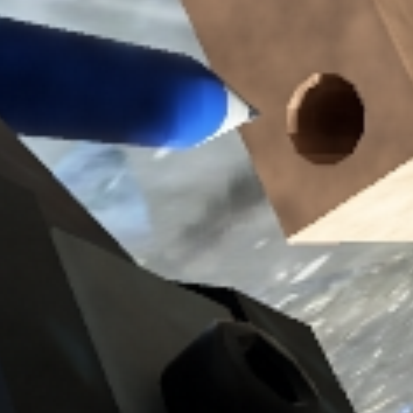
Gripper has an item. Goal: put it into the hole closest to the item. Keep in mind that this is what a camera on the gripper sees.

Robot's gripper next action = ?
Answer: Swing the item's back end 10° away from the camera, pivoting on its leading end. Then push it straight in.
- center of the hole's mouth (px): (325, 119)
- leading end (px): (257, 114)
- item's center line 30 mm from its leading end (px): (75, 87)
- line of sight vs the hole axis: 33°
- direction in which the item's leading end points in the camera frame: [0.36, 0.02, 0.93]
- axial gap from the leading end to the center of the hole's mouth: 10.6 mm
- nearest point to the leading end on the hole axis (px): (258, 112)
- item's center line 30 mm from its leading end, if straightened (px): (13, 90)
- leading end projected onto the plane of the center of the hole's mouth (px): (324, 120)
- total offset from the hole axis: 0.1 mm
